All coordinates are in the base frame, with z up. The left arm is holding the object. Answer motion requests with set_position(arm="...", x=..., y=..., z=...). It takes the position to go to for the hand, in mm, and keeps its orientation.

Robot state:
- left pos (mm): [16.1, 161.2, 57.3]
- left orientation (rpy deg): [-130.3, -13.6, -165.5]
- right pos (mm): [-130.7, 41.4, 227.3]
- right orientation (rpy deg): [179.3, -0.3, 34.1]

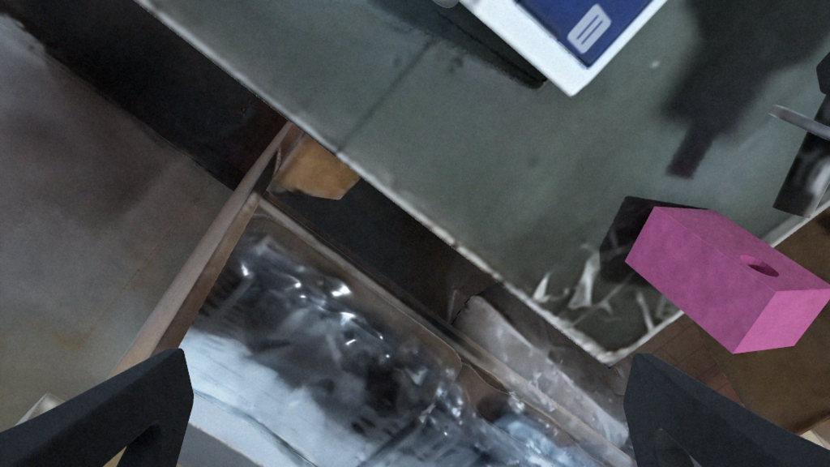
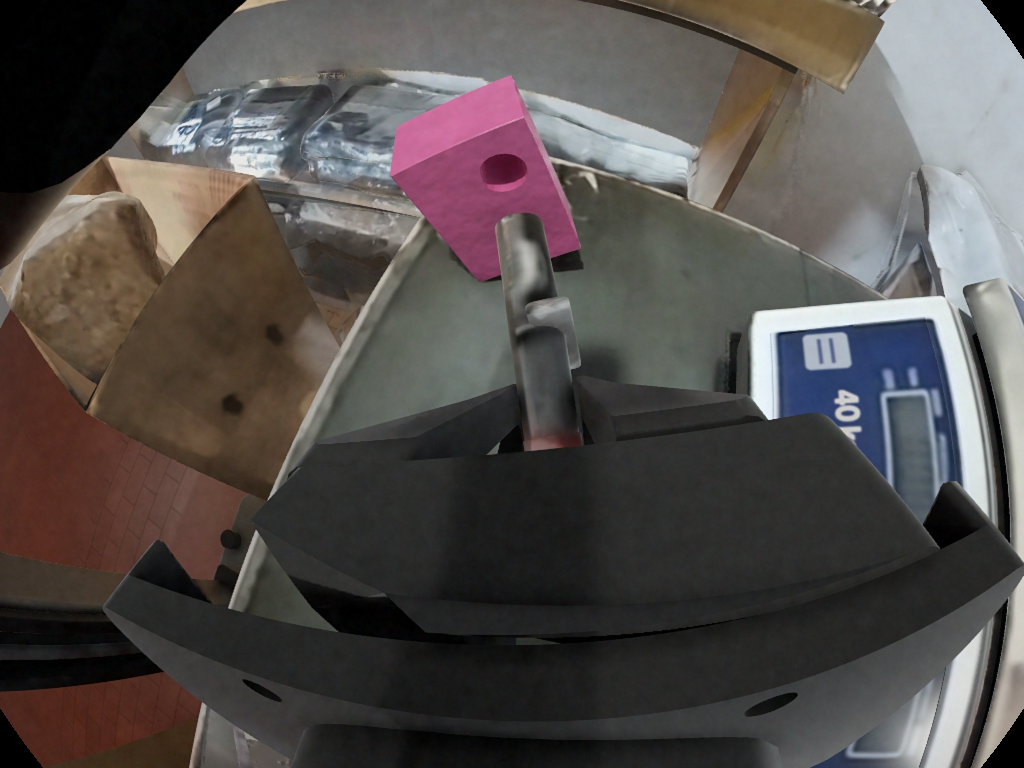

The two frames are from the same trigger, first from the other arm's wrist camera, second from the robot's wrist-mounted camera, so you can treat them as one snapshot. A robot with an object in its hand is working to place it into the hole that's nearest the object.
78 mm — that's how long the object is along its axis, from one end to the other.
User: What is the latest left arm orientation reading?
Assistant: [-130.3, -13.6, -165.5]
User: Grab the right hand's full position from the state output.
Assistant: [-130.7, 41.4, 227.3]
